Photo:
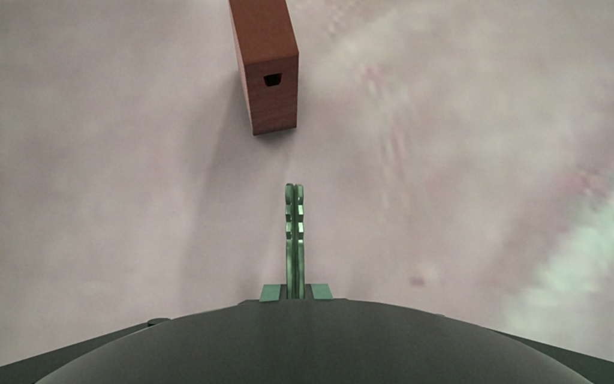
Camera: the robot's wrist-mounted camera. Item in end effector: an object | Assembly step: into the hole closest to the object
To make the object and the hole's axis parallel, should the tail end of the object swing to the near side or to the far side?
near side

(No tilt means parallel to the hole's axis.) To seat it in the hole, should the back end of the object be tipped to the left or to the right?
right

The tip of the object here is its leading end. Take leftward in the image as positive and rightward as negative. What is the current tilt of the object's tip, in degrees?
-13°

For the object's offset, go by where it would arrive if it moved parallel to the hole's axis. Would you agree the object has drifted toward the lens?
Yes

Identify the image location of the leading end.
x=294, y=183

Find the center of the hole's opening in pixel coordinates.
x=272, y=80

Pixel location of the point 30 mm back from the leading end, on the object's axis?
x=295, y=286

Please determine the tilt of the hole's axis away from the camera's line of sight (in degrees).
61 degrees

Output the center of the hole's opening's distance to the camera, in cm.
18.6 cm

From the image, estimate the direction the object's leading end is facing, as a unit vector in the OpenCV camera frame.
[-0.01, -1.00, -0.08]

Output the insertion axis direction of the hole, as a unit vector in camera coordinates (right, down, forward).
[-0.23, -0.93, 0.30]

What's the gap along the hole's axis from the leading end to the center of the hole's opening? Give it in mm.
35 mm

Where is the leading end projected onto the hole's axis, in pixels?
x=297, y=184

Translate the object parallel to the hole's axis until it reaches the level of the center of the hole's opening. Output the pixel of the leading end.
x=269, y=77

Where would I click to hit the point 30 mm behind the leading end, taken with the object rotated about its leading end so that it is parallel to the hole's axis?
x=318, y=284

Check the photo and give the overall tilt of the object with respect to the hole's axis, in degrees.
26 degrees
